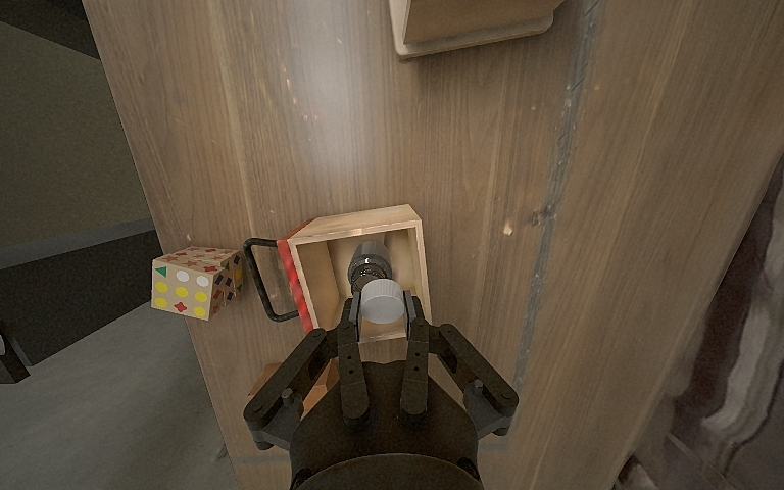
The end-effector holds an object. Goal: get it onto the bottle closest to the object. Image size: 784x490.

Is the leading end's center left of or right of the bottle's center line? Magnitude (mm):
12.6 mm right

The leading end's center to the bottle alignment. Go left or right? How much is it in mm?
12.6 mm left

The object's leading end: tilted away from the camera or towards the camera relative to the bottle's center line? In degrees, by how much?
19° towards

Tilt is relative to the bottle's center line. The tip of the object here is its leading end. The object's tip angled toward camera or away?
toward

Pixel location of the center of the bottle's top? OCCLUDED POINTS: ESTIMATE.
(368, 289)

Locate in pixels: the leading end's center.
(382, 293)

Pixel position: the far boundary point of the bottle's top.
(367, 305)

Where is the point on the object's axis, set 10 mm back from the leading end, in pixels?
(382, 302)

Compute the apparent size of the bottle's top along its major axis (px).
36

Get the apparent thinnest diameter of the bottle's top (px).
32

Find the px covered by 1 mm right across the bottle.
1.1

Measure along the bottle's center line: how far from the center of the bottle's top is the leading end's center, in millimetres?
7.3 mm

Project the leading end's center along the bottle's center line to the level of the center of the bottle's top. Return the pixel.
(382, 289)
